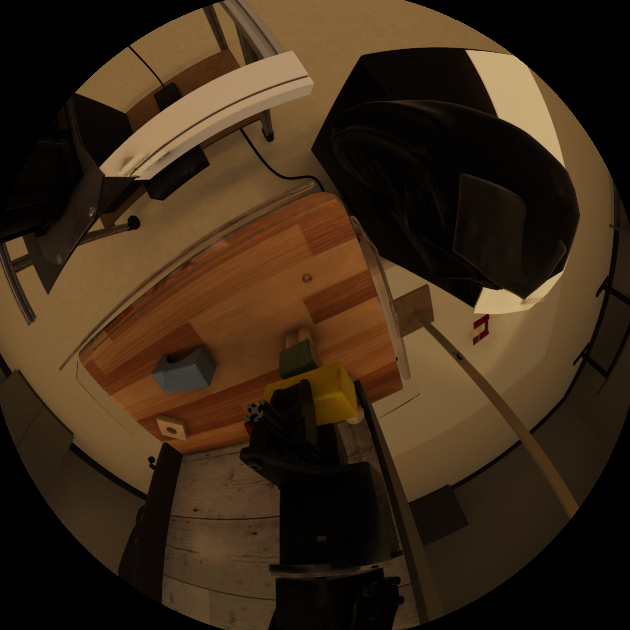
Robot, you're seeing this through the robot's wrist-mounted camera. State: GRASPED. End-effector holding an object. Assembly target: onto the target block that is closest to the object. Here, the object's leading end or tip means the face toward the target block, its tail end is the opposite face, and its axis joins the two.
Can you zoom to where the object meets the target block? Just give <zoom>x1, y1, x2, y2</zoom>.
<zoom>270, 320, 390, 440</zoom>
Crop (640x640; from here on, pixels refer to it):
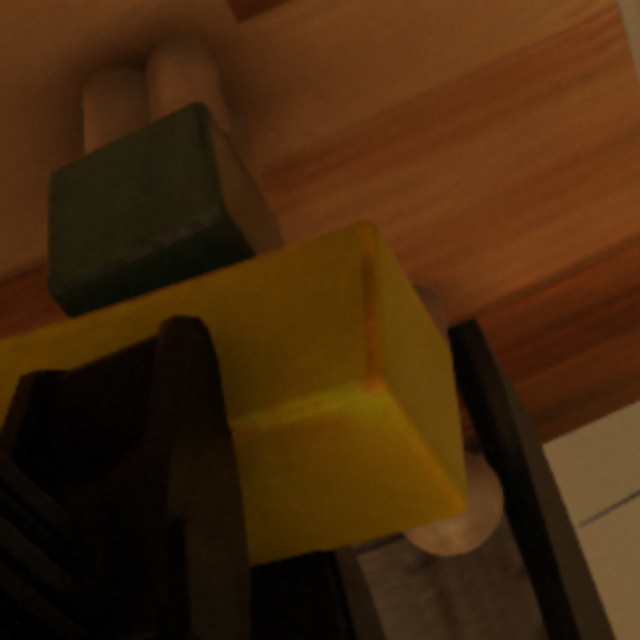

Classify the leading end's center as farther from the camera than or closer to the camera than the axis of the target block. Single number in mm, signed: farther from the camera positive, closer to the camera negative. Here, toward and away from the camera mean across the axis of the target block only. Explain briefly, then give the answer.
Leading end at [211, 350], target block at [180, 317]
Gap along the axis ≈ 7.6 mm
Pushed straight on, it lands at [205, 313]
Its miss has a component of 0.3 px closer to the camera
Scale that way ≈ 5.01 px/mm
Offset = 0.3 / 5.01 = 0.1 mm
Final answer: -0.1

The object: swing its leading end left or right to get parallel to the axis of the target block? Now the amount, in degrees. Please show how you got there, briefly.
Leading end at [211, 350]
10 mm back along its center line: [206, 404]
If it were straight, that would be at [219, 402]
The difference has a component of 13.0 px left
At about 7.59 px/mm, that's 13.0 / 7.59 = 1.7 mm
Its tail end leans asin(1.7 / 10) = 10° that way, so its leading end points right
Final answer: 10° left

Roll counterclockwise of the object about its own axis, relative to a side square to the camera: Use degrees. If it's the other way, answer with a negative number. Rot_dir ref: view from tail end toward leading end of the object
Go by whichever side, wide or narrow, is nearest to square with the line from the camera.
31

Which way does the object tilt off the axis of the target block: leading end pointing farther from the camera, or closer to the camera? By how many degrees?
2° closer

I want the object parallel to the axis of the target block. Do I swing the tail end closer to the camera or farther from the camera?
Closer

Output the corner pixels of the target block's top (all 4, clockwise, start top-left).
[41, 291], [224, 209], [311, 339], [142, 410]

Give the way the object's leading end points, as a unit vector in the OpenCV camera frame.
[0.04, -0.49, 0.87]
